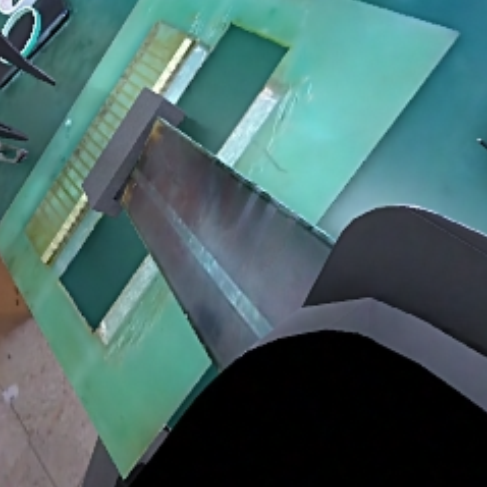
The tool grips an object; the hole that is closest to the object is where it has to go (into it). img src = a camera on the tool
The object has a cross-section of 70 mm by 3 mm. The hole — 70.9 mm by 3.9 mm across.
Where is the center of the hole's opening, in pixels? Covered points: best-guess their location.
(139, 161)
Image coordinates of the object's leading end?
(140, 160)
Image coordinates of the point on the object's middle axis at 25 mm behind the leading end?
(150, 172)
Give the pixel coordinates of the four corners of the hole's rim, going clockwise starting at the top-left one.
(163, 120), (167, 122), (116, 201), (112, 199)
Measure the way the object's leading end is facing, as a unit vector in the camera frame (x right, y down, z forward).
[-0.40, -0.35, 0.85]
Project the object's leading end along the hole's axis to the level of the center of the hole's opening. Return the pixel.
(139, 159)
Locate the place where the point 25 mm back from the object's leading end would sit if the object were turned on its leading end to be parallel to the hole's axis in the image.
(151, 173)
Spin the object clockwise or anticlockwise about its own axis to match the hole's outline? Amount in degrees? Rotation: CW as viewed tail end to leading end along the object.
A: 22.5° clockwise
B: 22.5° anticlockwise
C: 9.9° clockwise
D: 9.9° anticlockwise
C
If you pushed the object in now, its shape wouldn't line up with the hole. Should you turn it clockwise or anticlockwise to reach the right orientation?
Turn it clockwise.
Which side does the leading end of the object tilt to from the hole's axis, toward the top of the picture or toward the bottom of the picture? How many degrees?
Down, 1.3°
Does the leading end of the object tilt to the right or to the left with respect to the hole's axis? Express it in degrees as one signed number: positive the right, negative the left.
1.2
